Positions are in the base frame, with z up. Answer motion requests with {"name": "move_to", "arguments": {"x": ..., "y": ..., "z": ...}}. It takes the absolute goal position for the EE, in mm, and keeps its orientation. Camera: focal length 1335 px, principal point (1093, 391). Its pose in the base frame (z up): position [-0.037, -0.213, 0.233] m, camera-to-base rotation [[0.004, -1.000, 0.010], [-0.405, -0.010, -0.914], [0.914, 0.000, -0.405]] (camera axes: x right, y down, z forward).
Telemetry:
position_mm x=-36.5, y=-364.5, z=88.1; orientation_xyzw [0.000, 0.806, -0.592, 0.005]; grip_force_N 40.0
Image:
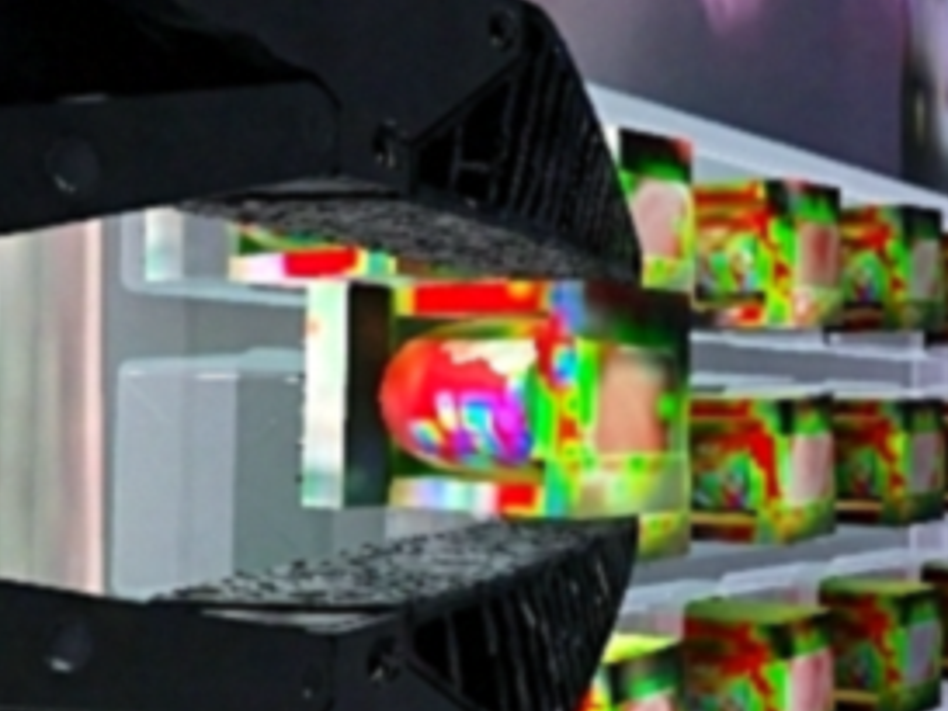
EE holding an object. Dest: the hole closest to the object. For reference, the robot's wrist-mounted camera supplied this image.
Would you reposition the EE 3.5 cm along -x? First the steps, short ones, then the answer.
Now at x=-36.5, y=-364.5, z=88.1
Move by x=-35.0, y=0.0, z=0.0
x: -36.5 - 35.0 = -71.5
y: -364.5 + 0.0 = -364.5
z: 88.1 + 0.0 = 88.1
Answer: {"name": "move_to", "arguments": {"x": -71.5, "y": -364.5, "z": 88.1}}
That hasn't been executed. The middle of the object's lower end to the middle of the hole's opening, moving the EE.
{"name": "move_to", "arguments": {"x": -49.9, "y": -366.2, "z": 77.9}}
